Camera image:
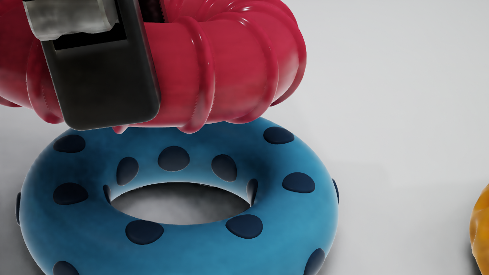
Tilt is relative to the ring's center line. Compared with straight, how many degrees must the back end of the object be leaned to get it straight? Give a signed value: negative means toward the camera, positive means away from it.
-11°
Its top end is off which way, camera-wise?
Away from the camera.
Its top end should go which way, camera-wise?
Toward the camera.
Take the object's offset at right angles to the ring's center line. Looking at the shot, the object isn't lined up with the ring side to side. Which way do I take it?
Right
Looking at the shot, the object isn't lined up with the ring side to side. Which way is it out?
Left
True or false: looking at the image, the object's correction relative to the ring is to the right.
True
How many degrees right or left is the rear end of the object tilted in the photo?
3° right.
